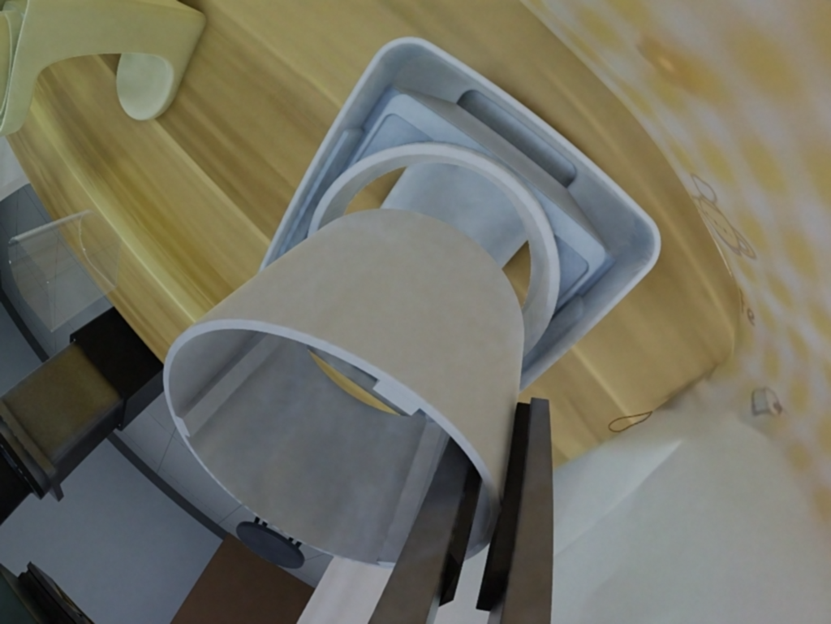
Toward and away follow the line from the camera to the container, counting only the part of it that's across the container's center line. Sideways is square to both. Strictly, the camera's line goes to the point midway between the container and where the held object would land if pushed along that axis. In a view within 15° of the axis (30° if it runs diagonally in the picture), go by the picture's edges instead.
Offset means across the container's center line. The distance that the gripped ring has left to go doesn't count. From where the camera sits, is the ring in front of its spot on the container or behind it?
behind
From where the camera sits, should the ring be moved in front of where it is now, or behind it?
in front
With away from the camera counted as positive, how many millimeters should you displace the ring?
-21.8 mm
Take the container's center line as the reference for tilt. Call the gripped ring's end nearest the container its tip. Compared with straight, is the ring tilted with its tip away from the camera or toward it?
It's tilted with its tip toward the camera.
